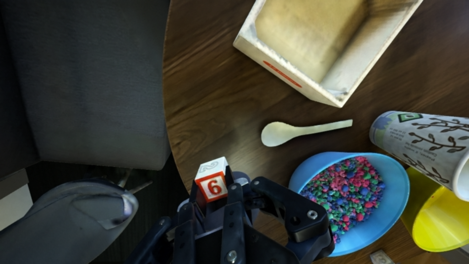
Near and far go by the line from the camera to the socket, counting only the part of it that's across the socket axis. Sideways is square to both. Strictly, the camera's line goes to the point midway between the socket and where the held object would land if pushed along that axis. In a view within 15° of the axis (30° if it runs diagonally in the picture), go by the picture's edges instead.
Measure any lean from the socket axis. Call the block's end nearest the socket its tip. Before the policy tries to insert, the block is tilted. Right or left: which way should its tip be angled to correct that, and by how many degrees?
Right, 10 degrees
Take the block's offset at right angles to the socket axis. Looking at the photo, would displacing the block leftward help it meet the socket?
Yes
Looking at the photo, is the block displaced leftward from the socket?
No
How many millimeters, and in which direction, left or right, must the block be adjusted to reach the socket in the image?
4.9 mm, left
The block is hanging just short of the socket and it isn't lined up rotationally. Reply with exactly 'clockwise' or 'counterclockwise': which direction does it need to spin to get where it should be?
counterclockwise
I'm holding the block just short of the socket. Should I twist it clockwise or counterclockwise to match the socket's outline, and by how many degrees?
Counterclockwise, 7 degrees.
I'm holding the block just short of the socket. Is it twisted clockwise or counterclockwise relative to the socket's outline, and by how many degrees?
Clockwise, 7 degrees.
